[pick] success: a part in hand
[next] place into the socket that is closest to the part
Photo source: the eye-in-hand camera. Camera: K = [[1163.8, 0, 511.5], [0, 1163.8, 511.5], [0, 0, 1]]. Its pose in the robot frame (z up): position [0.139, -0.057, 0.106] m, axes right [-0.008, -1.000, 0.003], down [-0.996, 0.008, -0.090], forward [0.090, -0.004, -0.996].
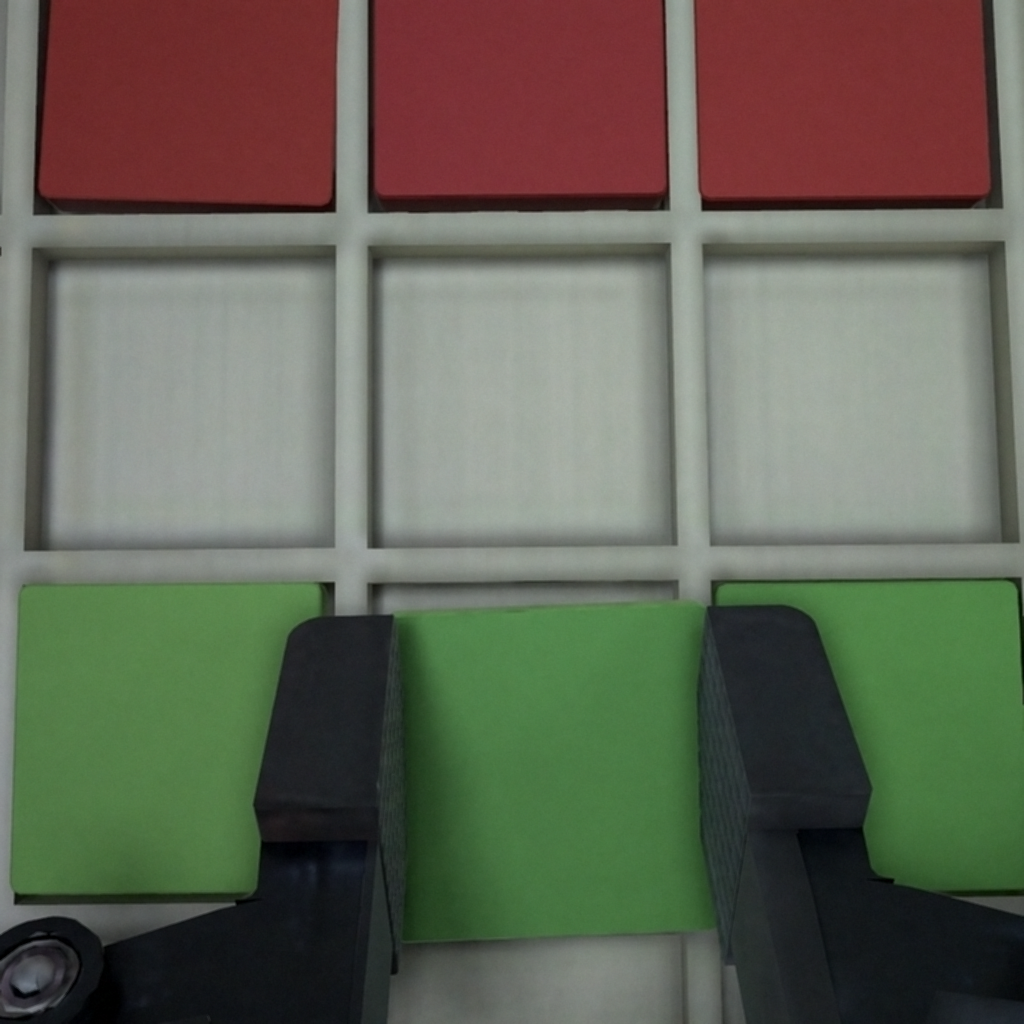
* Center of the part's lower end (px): x=549, y=763
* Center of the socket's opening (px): x=524, y=739
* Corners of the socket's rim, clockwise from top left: x=365, y=581, x=680, y=578, x=687, y=900, x=364, y=903
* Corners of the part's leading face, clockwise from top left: x=385, y=611, x=702, y=598, x=713, y=914, x=397, y=927
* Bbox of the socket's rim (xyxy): [364, 578, 687, 903]
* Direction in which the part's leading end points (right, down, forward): [-0.01, -0.01, 1.00]
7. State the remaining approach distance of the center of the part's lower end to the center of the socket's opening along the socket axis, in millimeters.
Hard to tell when looking along the axis: roughly 0 to 7 mm. A side view would help.
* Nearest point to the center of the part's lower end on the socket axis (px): x=525, y=743
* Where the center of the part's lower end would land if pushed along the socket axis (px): x=548, y=758
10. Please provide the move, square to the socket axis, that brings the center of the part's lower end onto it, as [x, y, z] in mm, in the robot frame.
[1.6, 2.0, 0.0]
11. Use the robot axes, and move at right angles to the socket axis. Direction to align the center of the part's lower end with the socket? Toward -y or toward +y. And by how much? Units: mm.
2.0 mm +y
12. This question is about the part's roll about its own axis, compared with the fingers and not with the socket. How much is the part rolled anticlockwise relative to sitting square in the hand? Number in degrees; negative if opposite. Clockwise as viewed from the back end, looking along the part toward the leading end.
+1
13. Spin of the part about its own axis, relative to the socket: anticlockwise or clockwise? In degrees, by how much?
2° anticlockwise
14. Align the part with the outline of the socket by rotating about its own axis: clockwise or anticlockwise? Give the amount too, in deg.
2° clockwise
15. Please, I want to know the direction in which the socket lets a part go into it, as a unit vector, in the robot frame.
[0.00, 0.00, -1.00]
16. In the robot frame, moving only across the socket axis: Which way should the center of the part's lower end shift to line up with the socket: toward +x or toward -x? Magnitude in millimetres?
1.6 mm +x
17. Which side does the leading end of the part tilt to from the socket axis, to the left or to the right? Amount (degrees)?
0°
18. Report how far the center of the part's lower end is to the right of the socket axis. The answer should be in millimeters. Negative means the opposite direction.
+2.0
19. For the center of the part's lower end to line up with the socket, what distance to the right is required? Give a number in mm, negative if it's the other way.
-2.0
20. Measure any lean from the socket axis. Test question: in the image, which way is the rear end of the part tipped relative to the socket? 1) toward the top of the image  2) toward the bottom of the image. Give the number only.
2
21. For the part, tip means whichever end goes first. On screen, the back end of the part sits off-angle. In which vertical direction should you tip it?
Up
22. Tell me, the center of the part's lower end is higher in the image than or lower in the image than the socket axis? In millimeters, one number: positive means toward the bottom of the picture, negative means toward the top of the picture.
+1.6
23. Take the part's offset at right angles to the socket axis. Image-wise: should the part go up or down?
Up
